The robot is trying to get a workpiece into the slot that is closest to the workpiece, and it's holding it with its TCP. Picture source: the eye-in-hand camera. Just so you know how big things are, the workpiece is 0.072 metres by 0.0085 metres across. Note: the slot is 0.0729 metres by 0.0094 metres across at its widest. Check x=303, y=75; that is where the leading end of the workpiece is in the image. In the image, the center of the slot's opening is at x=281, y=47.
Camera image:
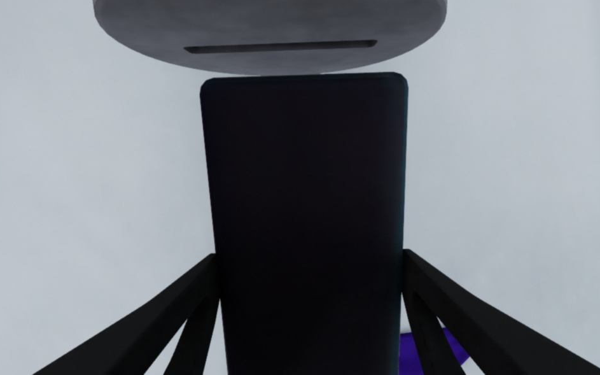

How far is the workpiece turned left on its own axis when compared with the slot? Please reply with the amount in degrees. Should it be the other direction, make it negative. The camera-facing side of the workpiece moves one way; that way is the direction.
0
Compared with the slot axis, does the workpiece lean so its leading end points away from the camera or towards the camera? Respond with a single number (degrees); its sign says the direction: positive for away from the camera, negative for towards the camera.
-1
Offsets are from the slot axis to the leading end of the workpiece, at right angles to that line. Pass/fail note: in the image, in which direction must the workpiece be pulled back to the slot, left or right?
Left
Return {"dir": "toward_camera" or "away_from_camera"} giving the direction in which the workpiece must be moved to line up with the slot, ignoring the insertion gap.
{"dir": "away_from_camera"}
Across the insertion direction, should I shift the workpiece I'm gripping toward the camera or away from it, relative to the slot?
I should shift it away from the camera.
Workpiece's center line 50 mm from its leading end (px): x=308, y=212
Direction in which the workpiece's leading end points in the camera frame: [-0.03, -0.98, -0.18]
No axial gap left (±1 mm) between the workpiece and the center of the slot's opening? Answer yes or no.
No
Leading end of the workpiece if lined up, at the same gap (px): x=282, y=82
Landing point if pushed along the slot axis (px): x=302, y=35
